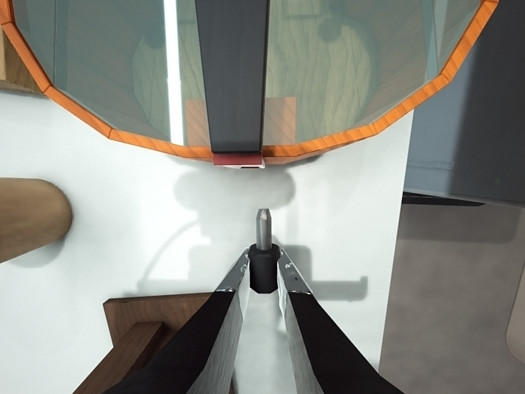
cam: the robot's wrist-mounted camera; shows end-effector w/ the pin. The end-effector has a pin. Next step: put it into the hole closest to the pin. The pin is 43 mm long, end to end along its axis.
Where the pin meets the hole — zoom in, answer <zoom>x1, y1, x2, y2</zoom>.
<zoom>190, 130, 330, 270</zoom>
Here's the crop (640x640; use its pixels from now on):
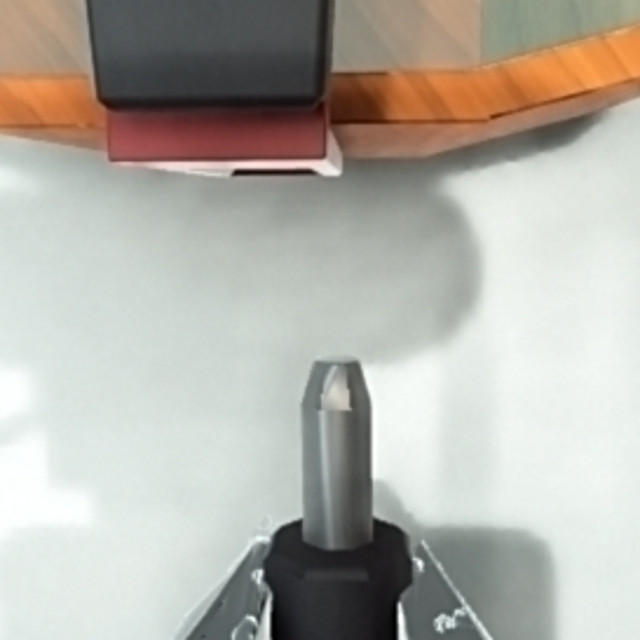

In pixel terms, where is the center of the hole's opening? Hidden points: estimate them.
(262, 171)

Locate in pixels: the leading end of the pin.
(336, 358)

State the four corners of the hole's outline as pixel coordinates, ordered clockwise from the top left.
(190, 169), (301, 167), (316, 172), (233, 174)

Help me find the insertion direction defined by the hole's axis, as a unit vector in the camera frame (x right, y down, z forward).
[-0.02, -0.99, -0.15]

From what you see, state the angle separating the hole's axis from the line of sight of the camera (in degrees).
89

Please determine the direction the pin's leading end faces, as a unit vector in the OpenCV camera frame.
[-0.01, -0.99, -0.12]

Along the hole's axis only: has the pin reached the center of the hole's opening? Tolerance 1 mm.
No

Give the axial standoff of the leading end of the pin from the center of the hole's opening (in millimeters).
21

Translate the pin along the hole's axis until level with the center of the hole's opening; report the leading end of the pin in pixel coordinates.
(333, 170)

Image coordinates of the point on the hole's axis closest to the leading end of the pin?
(268, 363)

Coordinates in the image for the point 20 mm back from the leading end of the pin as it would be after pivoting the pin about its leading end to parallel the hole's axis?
(338, 524)

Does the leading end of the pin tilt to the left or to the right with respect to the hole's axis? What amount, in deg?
0 deg

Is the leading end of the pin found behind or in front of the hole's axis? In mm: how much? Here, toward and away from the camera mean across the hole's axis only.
Hard to tell from this view: somewhere between 14 mm in front and 6 mm behind. I'd look again from closer, or from another side.

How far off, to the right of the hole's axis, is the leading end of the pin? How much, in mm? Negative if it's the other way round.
+8

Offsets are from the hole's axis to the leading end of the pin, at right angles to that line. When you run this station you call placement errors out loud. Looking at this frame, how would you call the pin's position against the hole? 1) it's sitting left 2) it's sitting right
2

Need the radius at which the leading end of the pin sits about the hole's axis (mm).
8
